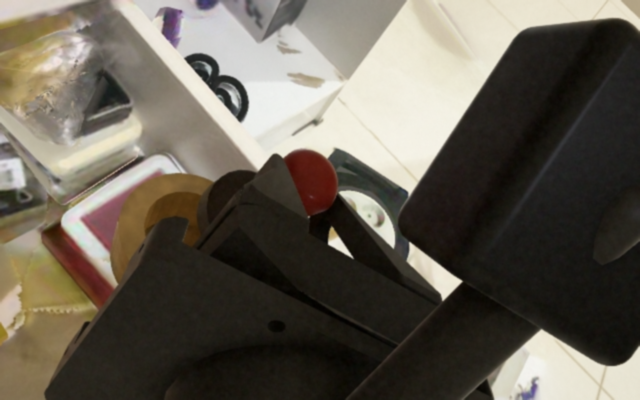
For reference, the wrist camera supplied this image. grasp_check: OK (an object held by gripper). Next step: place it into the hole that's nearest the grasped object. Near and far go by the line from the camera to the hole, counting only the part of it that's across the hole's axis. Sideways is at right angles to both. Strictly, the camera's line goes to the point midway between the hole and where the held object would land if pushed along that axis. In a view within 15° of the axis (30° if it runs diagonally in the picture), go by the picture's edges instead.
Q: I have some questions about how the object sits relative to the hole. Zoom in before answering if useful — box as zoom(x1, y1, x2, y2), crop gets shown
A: zoom(80, 80, 400, 400)
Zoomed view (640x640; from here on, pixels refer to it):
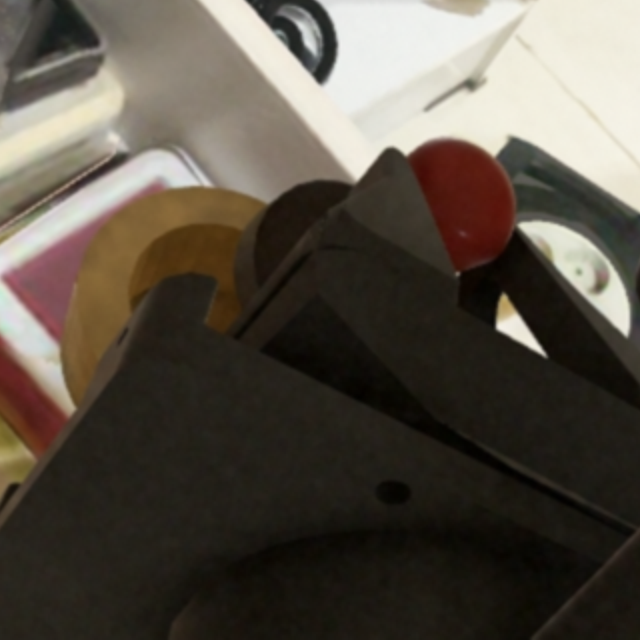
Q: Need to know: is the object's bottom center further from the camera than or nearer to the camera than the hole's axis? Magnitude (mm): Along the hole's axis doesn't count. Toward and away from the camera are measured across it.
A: 4.4 mm nearer
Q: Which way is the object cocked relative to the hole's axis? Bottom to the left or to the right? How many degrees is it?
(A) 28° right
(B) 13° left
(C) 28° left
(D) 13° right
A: B
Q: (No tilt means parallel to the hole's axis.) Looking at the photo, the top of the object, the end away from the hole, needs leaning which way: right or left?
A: left
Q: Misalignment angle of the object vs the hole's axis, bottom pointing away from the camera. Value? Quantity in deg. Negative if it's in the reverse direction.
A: 6
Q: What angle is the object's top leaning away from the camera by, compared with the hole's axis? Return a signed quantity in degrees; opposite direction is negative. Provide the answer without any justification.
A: -6
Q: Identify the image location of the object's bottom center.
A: [316, 280]
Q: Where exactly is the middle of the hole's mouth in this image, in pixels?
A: [216, 296]
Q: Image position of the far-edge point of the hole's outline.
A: [255, 236]
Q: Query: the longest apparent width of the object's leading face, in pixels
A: 177
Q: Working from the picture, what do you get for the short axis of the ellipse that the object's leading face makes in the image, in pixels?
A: 155
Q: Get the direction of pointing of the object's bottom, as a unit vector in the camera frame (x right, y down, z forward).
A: [-0.58, 0.28, 0.77]
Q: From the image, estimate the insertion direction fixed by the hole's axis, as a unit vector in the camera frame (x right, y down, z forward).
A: [-0.44, 0.48, 0.76]
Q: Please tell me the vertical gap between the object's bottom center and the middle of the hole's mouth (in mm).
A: 39.5
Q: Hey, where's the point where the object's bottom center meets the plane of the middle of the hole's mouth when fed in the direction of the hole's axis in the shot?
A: [272, 343]
